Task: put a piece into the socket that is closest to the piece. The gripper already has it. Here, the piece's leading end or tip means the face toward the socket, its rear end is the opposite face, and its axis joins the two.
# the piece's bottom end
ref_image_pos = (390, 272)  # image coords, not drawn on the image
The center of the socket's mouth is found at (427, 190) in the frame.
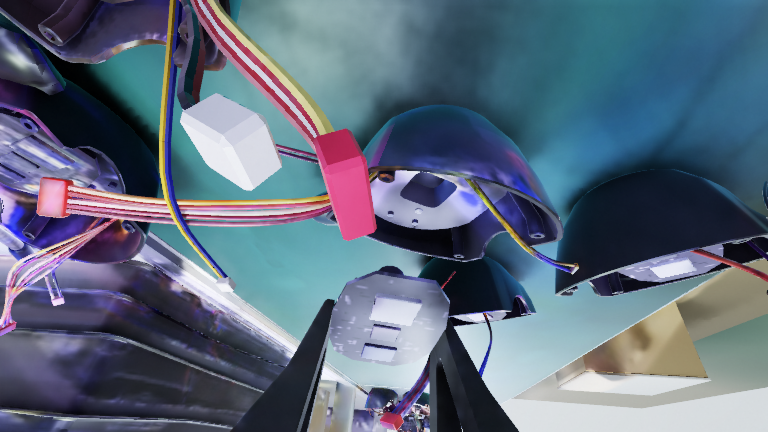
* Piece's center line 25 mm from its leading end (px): (386, 328)
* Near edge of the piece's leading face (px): (390, 263)
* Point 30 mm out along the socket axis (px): (427, 249)
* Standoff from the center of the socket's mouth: 36.0 mm
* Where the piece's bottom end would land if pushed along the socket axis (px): (395, 204)
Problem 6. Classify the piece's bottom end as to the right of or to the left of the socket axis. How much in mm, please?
Left, 14.8 mm
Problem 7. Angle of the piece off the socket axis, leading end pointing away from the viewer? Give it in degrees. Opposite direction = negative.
12
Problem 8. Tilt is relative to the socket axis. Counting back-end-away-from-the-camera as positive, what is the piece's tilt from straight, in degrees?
-12 degrees
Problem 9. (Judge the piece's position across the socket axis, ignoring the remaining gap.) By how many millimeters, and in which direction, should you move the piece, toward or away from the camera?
11.3 mm toward the camera
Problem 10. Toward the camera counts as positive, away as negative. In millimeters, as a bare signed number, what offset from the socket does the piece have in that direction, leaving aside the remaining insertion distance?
-11.3
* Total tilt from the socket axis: 12°
